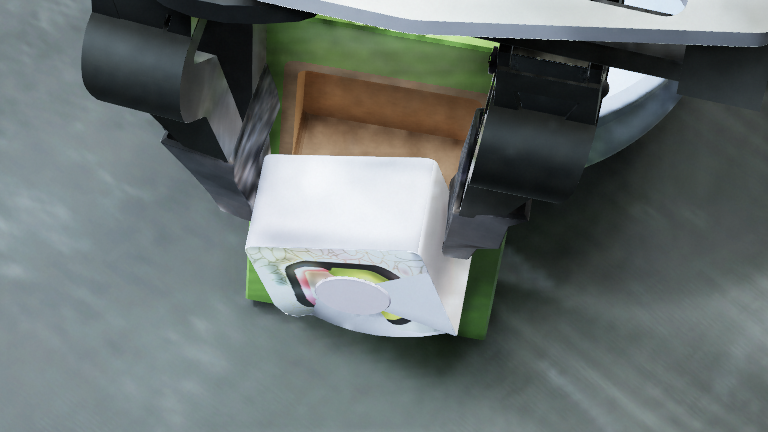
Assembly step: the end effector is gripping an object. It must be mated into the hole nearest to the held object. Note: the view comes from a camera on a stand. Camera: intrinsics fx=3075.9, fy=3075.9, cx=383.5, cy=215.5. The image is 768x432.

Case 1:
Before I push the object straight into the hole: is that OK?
No. Twist the object 17 deg clockwise, as seen from its back end. Then guide it straight in.
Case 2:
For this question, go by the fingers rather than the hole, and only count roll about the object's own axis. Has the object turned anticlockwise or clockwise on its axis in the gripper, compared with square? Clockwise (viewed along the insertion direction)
anticlockwise
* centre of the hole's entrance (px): (384, 133)
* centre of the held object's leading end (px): (370, 202)
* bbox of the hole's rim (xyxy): [291, 68, 483, 195]
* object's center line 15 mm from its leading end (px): (358, 264)
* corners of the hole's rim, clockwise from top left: (298, 68), (483, 100), (466, 195), (291, 165)
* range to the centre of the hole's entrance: 65.1 cm
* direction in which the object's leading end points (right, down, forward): [0.16, -0.87, 0.47]
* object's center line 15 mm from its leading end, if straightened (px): (358, 264)
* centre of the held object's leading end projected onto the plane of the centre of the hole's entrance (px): (383, 134)
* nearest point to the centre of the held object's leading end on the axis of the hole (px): (371, 202)
